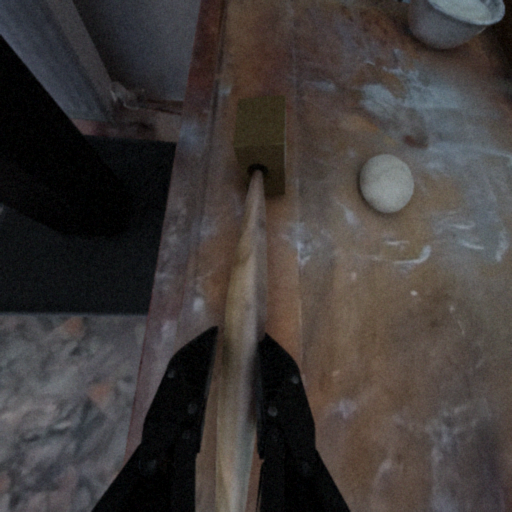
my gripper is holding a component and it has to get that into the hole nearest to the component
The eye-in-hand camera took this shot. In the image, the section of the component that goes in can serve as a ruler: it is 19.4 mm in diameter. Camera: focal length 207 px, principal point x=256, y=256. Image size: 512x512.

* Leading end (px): x=257, y=171
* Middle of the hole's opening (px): x=257, y=171
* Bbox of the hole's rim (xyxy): [246, 163, 268, 178]
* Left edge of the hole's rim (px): x=246, y=170
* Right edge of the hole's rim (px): x=268, y=172
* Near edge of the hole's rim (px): x=258, y=163
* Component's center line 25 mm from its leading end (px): x=255, y=195
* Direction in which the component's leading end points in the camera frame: [0.07, -0.97, 0.23]
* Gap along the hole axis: 2.0 mm
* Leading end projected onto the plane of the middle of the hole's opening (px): x=257, y=169
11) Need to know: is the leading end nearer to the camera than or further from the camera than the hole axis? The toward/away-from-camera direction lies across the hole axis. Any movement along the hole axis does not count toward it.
Nearer
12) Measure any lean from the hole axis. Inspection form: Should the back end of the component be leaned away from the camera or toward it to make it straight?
The back end should be leaned 3.9° toward the camera.
